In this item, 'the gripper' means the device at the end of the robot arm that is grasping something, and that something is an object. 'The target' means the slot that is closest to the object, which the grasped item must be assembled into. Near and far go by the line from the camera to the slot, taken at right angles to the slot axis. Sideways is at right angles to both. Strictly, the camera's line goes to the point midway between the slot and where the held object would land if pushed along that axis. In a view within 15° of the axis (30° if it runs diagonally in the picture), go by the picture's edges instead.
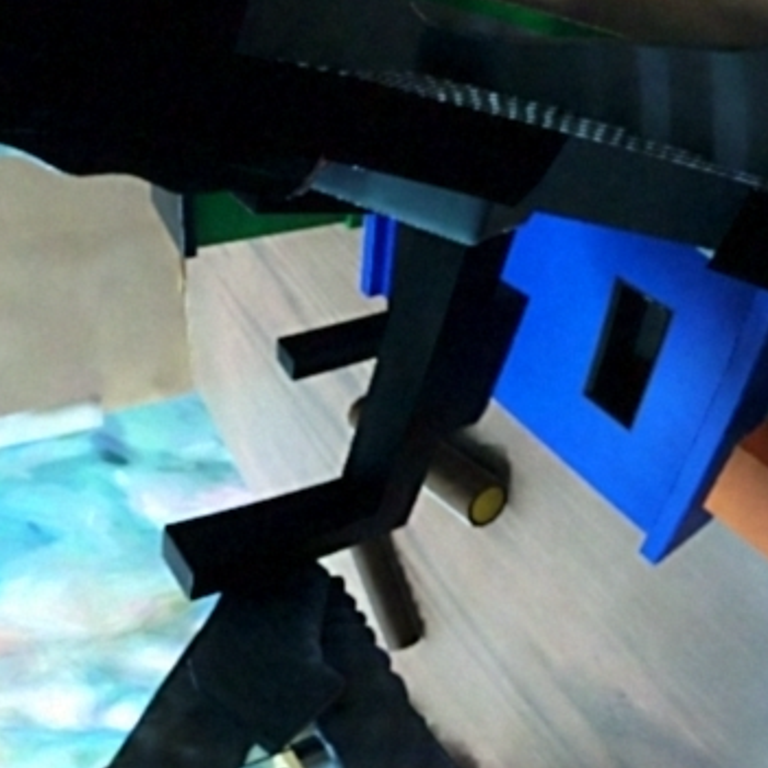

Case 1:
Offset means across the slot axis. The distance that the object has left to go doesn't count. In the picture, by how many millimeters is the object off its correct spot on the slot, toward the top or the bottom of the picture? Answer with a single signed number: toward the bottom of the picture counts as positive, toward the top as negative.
-9.0 mm

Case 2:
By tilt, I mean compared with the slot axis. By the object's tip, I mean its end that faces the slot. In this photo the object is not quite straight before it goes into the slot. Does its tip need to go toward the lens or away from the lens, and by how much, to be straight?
Toward the lens, 14°

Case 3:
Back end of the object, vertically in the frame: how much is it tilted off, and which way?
3°, up

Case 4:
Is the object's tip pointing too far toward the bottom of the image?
Yes

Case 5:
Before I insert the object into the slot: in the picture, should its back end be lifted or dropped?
Dropped
